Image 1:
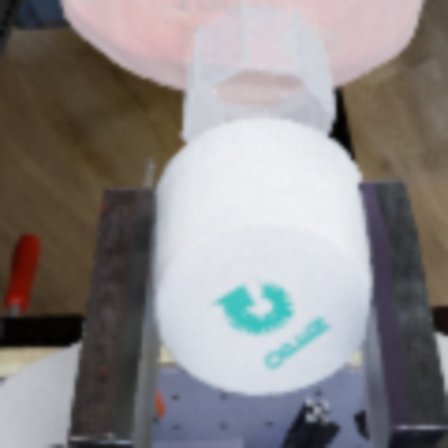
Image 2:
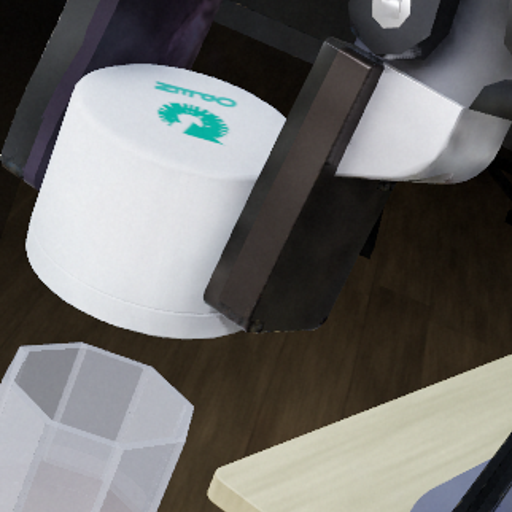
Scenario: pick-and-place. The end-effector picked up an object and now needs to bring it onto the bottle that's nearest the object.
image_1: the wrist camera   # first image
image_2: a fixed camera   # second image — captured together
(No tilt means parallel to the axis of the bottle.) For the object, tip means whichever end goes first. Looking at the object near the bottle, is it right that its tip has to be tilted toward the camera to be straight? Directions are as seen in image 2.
Yes
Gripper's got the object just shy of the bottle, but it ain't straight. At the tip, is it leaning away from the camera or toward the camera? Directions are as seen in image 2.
Away
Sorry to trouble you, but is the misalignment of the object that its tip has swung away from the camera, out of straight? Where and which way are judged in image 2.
Yes
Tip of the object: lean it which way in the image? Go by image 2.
Left
